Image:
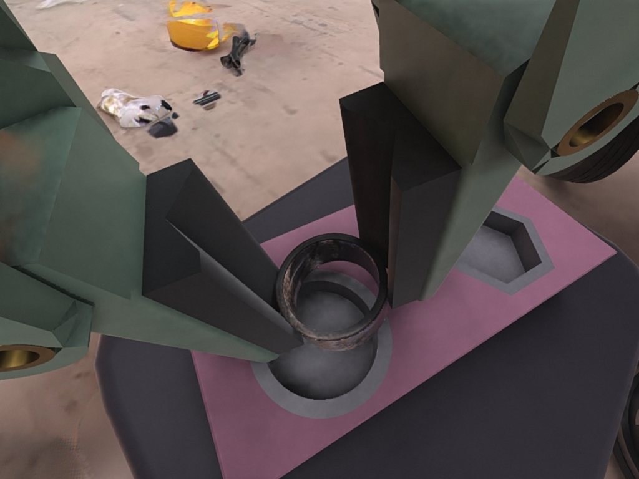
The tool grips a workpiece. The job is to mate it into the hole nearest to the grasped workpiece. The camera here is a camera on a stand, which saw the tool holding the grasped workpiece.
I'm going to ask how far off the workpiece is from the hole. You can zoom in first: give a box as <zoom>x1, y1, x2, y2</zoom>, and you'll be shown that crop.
<zoom>170, 149, 500, 479</zoom>
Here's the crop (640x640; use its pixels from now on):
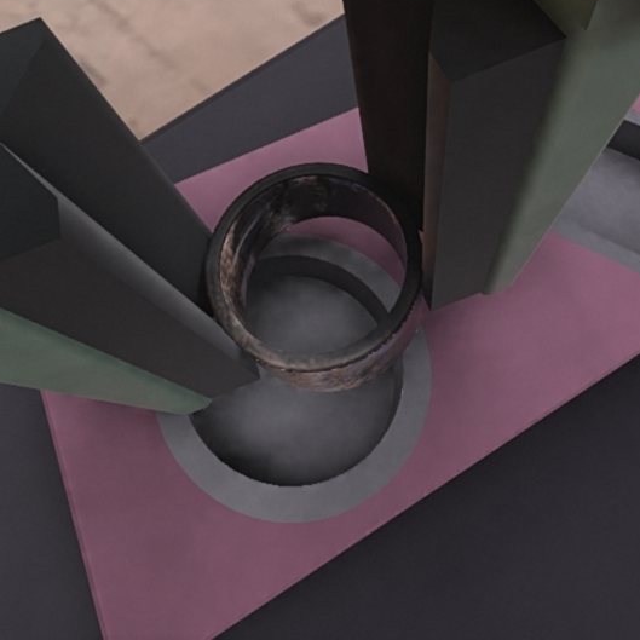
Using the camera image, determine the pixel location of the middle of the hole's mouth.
(291, 357)
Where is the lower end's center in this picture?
(325, 290)
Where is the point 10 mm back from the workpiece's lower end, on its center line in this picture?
(314, 267)
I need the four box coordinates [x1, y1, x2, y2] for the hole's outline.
[179, 255, 403, 486]
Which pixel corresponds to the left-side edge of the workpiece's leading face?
(234, 286)
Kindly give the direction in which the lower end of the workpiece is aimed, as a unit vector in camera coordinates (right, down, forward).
[0.20, 0.50, 0.85]
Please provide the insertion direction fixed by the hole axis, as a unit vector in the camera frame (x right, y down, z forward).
[0.00, 0.55, 0.83]
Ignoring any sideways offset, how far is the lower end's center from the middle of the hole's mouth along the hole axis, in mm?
Unclear when looking along the axis: about 0 to 10 mm. A look from the side would settle it.
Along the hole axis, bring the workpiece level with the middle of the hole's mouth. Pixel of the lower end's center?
(323, 298)
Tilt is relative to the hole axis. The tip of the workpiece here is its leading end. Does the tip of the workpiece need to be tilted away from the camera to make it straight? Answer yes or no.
no
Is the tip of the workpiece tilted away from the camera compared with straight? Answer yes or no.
yes
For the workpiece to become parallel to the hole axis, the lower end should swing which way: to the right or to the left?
Left
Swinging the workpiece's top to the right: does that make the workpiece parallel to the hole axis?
Yes
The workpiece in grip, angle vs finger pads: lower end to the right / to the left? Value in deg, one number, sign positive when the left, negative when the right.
0.2
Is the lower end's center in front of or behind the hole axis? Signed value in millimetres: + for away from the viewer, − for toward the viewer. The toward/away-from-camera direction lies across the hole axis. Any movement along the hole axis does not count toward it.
9.7
